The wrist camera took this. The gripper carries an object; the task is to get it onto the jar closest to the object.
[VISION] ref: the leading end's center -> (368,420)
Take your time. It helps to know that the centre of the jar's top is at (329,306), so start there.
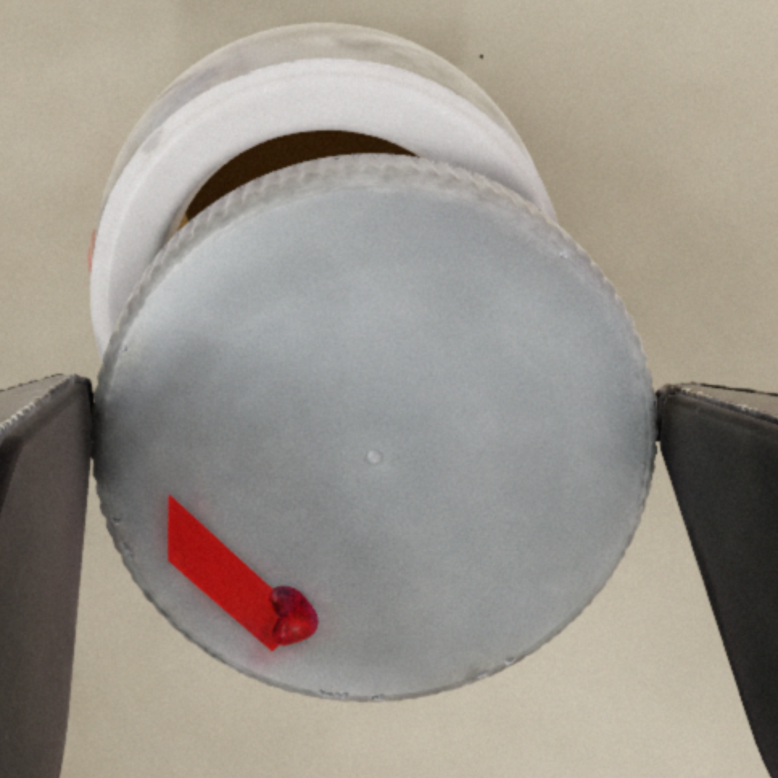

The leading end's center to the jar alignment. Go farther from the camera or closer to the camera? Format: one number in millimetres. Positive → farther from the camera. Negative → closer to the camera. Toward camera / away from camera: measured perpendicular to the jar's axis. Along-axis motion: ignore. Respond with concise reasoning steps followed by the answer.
Leading end at (368,420), jar at (329,306)
Gap along the axis ≈ 1.4 mm
Pushed straight on, it lands at (367,415)
Its miss has a component of 112.9 px farther from the camera
Scale that way ≈ 10.14 px/mm
Offset = 112.9 / 10.14 = 11.1 mm
=> -11.1
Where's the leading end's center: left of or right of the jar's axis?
right
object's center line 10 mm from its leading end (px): (375,458)
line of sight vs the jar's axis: 13°
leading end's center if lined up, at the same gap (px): (329,310)
